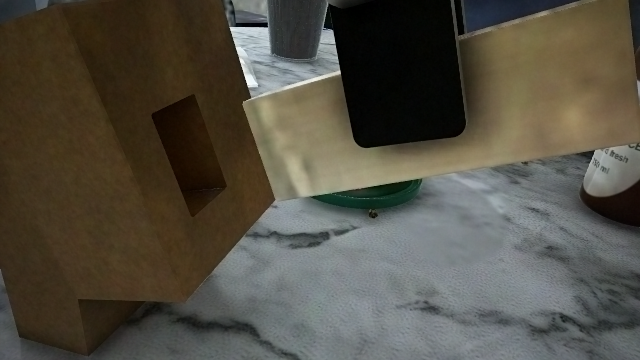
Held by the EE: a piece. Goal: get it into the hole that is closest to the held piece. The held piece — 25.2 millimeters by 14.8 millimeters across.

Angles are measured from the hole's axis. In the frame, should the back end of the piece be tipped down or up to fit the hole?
down

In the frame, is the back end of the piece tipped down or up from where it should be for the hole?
up

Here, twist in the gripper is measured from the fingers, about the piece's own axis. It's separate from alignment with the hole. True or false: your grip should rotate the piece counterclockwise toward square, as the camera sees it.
False

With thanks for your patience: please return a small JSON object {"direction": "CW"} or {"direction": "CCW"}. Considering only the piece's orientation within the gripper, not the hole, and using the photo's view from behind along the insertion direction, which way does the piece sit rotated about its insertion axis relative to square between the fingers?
{"direction": "CCW"}

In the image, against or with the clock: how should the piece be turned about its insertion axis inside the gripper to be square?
with the clock

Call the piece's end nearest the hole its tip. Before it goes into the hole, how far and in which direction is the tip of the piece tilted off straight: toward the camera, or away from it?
2° away from the camera

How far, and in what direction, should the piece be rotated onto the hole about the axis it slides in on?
5 degrees counterclockwise

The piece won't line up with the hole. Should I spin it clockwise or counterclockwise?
Spin it 5° counterclockwise.

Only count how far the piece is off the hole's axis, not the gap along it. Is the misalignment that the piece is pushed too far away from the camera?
No

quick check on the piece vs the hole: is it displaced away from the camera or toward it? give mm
toward the camera, 2.2 mm

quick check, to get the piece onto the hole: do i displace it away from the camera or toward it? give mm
away from the camera, 2.2 mm
